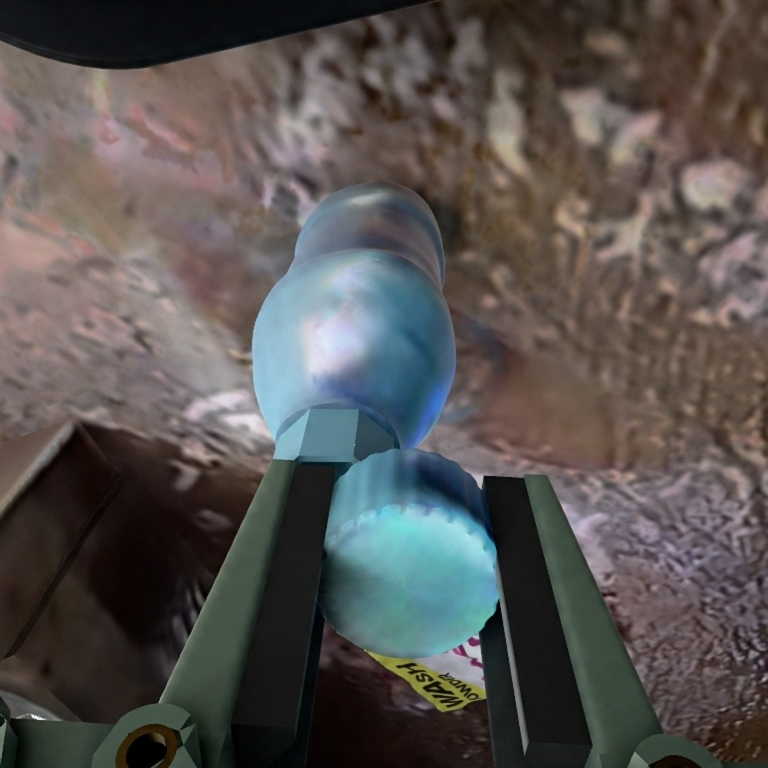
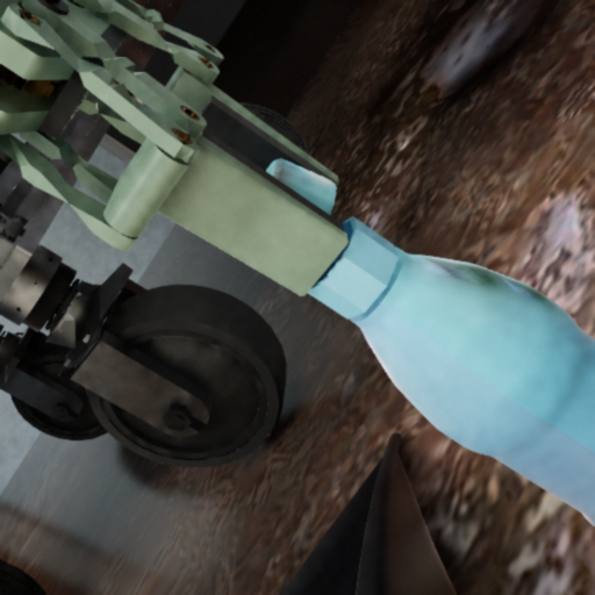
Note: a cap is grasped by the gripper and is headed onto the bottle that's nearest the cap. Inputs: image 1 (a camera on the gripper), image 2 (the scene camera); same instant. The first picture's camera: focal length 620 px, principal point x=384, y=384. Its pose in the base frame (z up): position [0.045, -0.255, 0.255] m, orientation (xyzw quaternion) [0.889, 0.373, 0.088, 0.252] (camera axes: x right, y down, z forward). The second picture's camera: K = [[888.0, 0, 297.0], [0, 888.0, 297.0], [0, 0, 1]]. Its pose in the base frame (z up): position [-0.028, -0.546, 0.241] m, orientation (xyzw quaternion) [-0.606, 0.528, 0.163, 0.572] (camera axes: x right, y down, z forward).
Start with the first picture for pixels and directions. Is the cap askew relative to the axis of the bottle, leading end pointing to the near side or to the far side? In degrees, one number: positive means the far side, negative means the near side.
+10
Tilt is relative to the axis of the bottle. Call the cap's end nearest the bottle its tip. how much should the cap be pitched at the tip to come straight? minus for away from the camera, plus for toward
+10°
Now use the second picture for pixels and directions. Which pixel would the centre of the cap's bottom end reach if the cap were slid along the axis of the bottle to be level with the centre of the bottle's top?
x=324, y=236
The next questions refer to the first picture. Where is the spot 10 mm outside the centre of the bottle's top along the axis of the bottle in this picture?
x=324, y=542
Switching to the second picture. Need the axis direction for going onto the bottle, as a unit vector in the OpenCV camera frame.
[0.80, 0.52, 0.29]
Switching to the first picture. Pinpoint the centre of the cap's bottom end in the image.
x=406, y=520
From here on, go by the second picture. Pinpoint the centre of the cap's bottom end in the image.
x=312, y=228
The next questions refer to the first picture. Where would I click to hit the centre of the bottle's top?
x=329, y=505
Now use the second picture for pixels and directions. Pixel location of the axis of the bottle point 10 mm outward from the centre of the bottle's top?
x=302, y=235
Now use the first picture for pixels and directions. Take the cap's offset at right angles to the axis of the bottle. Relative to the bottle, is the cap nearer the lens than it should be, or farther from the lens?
Nearer
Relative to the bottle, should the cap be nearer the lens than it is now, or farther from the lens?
Farther
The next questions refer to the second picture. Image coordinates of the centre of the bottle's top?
x=329, y=253
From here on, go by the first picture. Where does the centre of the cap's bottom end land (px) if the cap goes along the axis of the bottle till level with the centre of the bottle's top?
x=406, y=505
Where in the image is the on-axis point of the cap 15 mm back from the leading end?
x=407, y=571
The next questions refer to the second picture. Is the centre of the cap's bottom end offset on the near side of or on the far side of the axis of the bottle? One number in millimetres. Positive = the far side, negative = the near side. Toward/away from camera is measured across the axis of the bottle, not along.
+15
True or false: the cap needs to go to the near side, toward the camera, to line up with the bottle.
True
